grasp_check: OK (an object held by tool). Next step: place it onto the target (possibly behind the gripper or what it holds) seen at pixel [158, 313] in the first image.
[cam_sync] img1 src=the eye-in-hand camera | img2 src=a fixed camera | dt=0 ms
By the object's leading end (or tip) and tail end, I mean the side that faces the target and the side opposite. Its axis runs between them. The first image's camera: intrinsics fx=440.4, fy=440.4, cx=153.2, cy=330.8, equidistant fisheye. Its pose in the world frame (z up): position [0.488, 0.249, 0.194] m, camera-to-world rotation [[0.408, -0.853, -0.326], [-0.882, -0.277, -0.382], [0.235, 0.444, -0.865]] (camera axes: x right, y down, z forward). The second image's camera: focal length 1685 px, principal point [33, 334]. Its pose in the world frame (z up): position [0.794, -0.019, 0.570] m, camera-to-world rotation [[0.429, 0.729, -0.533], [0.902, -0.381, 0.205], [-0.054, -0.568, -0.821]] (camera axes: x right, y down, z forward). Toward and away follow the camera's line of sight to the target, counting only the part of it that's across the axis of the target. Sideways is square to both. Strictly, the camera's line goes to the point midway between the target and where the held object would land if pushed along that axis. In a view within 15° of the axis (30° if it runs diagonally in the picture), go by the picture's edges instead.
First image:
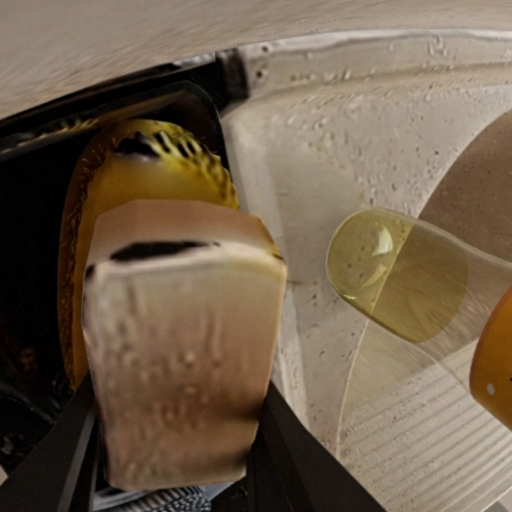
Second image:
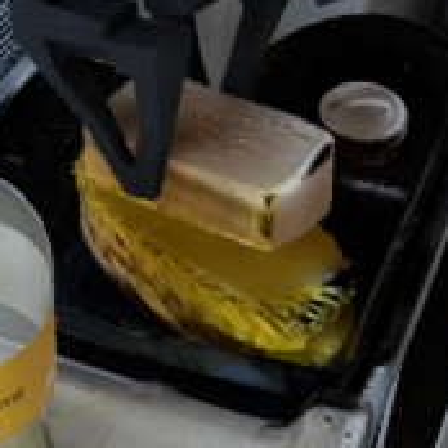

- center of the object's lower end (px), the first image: [174, 332]
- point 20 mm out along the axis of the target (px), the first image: [174, 340]
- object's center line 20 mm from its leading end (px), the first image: [176, 378]
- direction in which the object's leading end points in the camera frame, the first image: [0.02, -0.62, 0.78]
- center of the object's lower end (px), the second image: [211, 189]
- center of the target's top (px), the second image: [209, 215]
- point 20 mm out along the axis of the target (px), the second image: [211, 181]
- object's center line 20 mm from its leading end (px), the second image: [212, 143]
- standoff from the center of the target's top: 16.8 mm
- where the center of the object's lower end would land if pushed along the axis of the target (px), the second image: [209, 217]
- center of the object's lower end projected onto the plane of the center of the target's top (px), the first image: [161, 311]
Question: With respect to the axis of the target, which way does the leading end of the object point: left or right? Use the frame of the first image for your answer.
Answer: right
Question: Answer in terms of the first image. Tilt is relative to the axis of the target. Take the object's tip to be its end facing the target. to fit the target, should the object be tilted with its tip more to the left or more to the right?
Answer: left
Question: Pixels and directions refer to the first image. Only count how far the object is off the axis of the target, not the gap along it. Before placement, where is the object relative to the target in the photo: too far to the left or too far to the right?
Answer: It's too far to the right.
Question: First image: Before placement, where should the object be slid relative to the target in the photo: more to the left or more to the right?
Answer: It should be slid more to the left.
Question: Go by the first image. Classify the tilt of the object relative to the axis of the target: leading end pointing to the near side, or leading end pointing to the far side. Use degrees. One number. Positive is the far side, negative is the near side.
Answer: -3
